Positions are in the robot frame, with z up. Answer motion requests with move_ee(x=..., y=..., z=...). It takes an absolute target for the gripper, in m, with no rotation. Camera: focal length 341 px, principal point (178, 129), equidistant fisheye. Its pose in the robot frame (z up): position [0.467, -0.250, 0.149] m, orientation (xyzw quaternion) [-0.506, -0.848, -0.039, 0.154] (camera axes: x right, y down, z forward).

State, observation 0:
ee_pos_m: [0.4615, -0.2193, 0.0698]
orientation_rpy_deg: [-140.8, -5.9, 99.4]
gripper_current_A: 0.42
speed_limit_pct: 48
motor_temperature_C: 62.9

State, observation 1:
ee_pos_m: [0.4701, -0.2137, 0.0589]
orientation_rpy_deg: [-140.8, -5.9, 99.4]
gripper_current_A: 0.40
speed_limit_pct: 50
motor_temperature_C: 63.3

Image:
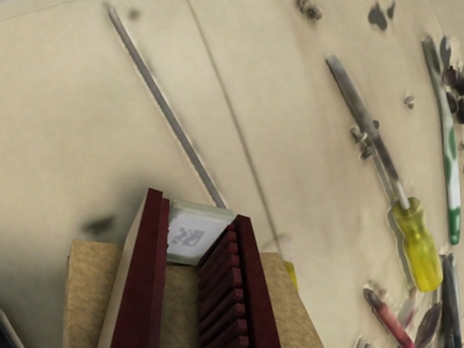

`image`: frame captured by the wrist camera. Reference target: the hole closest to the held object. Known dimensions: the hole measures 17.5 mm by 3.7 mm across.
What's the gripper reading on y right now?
-0.2137 m
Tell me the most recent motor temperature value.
63.3 C
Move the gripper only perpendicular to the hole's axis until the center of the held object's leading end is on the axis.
move_ee(x=0.4697, y=-0.2136, z=0.0584)
